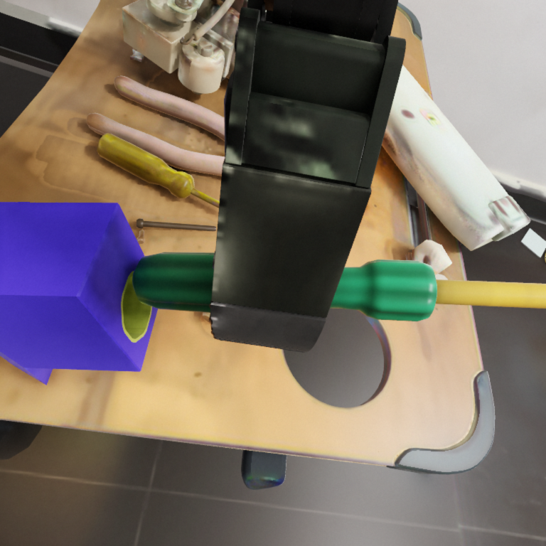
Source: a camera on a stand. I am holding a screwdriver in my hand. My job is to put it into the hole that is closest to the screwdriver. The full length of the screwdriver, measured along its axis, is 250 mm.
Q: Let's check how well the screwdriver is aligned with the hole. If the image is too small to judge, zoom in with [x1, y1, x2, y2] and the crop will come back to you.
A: [20, 180, 220, 380]
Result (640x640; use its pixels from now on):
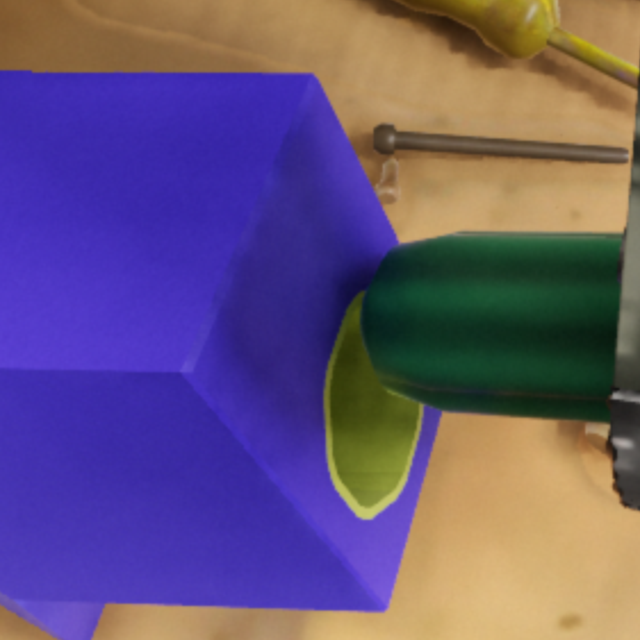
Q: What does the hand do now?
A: Move the screwdriver 10.5 mm toward the bottom of the picture and 5.0 mm away from the viewer. Then slide it straight in.
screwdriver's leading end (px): (377,317)
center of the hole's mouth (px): (378,399)
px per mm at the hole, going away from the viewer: 3.3
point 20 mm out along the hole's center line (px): (530,403)
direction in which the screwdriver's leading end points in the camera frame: [-1.00, -0.04, 0.06]
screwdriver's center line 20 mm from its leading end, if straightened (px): (534,320)
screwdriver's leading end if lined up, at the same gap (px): (390,400)
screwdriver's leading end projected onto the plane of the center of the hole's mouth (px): (365,317)
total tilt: 1.3 deg
